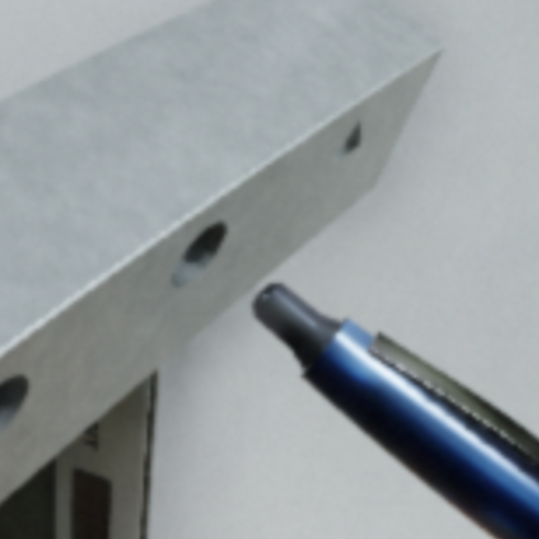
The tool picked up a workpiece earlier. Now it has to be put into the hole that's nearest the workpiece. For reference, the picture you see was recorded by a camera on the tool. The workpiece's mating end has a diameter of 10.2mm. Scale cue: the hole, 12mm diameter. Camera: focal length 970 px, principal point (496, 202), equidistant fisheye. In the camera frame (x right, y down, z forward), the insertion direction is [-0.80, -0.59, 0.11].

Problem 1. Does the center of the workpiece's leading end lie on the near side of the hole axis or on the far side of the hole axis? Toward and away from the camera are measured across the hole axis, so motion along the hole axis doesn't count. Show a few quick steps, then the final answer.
Leading end at (259, 292), hole at (199, 255)
Gap along the axis ≈ 13.2 mm
Pushed straight in, it lands at (185, 231)
Its miss has a component of 25.5 px to the near side
Scale that way ≈ 2.32 px/mm
Offset = 25.5 / 2.32 = 11.0 mm
So: near side

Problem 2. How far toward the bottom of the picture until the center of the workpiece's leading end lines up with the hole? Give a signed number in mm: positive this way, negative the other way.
1.3

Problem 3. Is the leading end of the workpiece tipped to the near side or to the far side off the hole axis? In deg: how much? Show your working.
If it were straight, the workpiece would be seen about 76° from end-on
It's seen about 89° from end-on
Its rear end leans 89 - 76 = 13° to the far side, so its leading end points to the near side
So: 13 degrees to the near side

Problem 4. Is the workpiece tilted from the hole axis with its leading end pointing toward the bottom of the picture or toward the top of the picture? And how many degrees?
1 degree up
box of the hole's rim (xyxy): [171, 222, 226, 288]
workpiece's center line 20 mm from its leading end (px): (377, 389)
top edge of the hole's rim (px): (225, 223)
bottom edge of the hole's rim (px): (173, 287)
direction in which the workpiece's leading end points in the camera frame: [-0.76, -0.64, -0.11]
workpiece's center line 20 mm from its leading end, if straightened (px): (379, 387)
